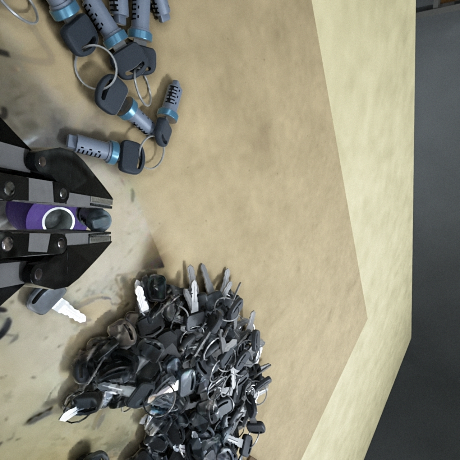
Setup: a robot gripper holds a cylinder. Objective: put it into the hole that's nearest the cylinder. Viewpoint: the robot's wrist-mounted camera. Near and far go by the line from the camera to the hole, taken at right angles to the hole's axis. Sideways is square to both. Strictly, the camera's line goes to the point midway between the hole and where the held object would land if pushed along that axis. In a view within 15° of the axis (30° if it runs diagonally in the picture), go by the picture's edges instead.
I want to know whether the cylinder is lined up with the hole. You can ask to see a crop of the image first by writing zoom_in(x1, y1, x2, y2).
zoom_in(10, 130, 160, 280)
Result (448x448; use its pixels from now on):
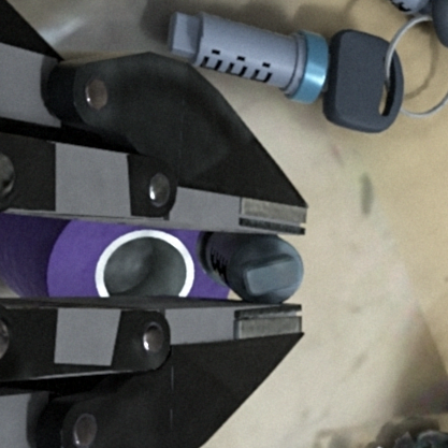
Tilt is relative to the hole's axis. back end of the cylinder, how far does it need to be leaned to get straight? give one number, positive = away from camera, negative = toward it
+12°
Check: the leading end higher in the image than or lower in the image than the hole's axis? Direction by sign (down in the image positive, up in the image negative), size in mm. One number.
-12.1
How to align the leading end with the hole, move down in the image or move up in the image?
Down
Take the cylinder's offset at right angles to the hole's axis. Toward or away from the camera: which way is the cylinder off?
Away from the camera
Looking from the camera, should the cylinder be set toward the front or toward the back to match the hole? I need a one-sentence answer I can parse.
It should be set toward the front.
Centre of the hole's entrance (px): (146, 274)
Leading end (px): (236, 248)
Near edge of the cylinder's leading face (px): (200, 229)
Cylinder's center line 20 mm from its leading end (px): (259, 265)
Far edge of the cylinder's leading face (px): (271, 266)
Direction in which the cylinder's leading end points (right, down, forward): [-0.57, -0.20, 0.80]
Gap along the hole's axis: 14.9 mm
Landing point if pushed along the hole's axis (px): (205, 235)
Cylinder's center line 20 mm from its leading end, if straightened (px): (284, 268)
